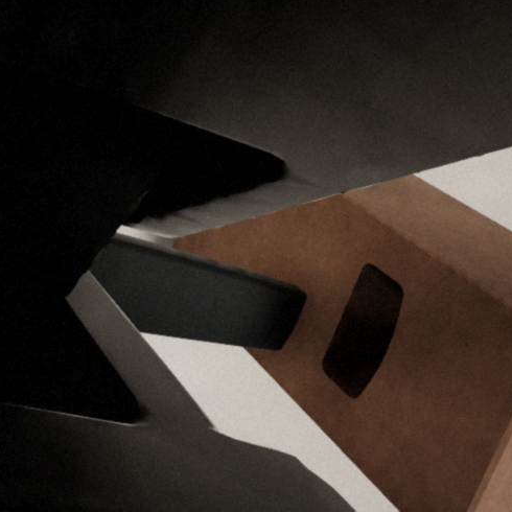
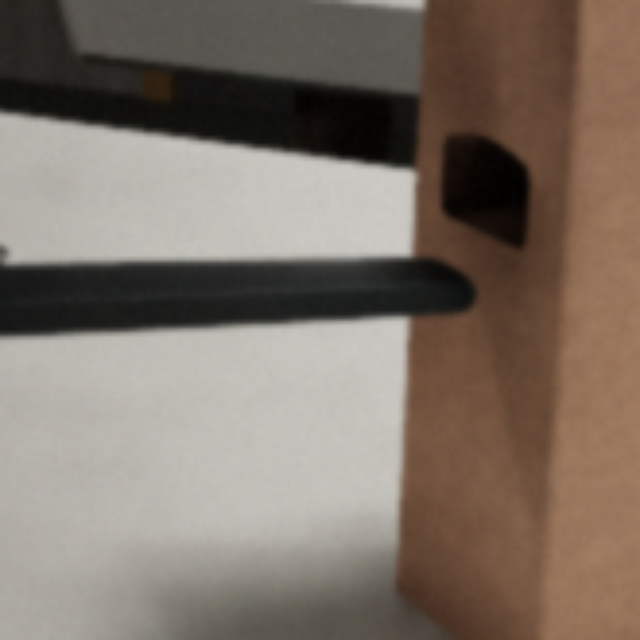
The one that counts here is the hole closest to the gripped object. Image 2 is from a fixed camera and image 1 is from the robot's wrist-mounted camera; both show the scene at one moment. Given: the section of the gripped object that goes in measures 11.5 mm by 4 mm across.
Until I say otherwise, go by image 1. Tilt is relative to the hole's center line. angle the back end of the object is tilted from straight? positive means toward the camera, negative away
+4°
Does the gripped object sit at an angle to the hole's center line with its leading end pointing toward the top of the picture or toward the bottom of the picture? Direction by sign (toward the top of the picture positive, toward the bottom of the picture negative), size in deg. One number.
-3
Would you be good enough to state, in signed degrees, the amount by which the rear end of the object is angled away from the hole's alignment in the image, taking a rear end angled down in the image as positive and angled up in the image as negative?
-3°
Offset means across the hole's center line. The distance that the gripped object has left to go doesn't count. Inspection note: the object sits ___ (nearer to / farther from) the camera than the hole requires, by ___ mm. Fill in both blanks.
Farther from, 10 mm
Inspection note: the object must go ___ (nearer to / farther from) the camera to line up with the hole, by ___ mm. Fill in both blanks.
Nearer to, 10 mm
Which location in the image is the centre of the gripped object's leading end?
x=293, y=320
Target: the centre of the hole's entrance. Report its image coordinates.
x=363, y=332
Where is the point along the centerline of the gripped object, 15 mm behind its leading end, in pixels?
x=212, y=303
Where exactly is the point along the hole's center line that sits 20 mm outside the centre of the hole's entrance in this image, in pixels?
x=246, y=315
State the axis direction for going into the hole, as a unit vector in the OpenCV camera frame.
[0.86, 0.21, 0.46]
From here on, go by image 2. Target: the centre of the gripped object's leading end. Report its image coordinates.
x=460, y=283
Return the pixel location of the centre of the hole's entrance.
x=484, y=185
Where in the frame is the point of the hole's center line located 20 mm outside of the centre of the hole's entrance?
x=304, y=198
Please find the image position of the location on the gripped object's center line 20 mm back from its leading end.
x=270, y=288
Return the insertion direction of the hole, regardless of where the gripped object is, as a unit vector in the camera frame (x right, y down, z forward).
[0.84, -0.07, 0.53]
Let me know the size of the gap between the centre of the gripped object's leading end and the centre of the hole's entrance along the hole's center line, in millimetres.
4 mm
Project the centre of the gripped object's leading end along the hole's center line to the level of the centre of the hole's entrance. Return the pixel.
x=497, y=279
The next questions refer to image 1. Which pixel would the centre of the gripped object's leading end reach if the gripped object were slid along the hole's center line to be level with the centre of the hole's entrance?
x=316, y=323
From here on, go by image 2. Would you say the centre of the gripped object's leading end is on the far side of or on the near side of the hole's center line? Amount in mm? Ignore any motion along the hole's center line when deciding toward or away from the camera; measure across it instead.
near side, 1 mm
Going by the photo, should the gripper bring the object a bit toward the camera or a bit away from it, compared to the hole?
A bit away from the camera, 1 mm.
